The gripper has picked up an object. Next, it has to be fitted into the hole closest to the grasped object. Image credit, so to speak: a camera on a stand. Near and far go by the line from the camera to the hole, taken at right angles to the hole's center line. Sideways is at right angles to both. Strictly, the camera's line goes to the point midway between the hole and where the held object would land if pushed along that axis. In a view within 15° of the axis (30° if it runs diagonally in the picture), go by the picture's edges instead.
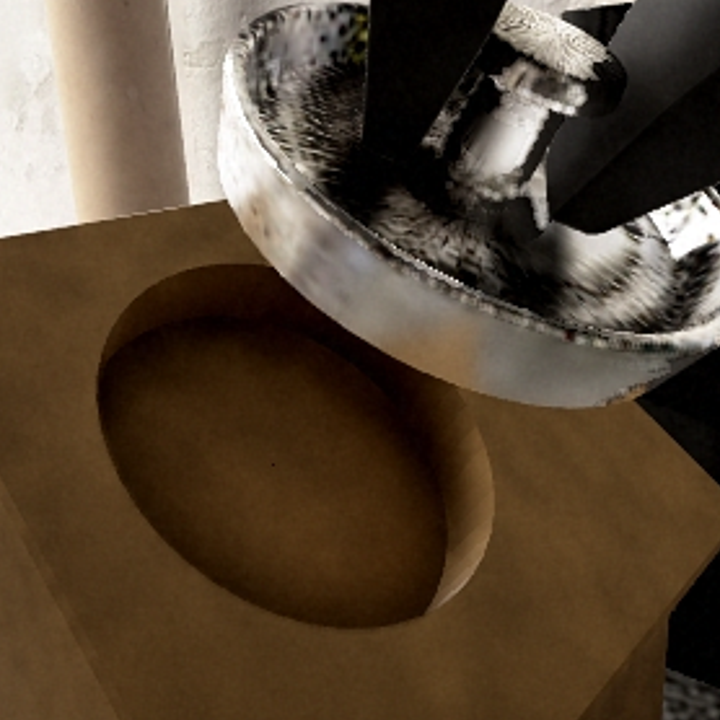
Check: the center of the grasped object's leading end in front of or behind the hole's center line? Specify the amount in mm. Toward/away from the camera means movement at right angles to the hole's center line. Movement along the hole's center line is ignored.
0.1 mm in front
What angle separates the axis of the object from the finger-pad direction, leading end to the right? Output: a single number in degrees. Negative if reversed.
0
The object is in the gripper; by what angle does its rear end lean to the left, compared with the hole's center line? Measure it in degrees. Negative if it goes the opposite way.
5
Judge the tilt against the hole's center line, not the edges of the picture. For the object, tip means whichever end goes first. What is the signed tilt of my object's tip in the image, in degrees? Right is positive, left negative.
5°
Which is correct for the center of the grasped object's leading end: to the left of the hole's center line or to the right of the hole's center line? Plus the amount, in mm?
0.3 mm right
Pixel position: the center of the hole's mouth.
(308, 414)
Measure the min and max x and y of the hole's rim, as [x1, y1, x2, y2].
[96, 263, 493, 628]
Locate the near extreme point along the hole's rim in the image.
(197, 571)
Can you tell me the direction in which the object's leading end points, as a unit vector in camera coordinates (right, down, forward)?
[-0.31, 0.71, 0.63]
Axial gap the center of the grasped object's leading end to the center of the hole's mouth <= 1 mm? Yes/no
No
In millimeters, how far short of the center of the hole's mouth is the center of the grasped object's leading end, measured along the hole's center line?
30.0 mm
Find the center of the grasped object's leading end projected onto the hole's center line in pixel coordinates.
(450, 212)
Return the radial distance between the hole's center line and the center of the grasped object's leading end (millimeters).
0.3
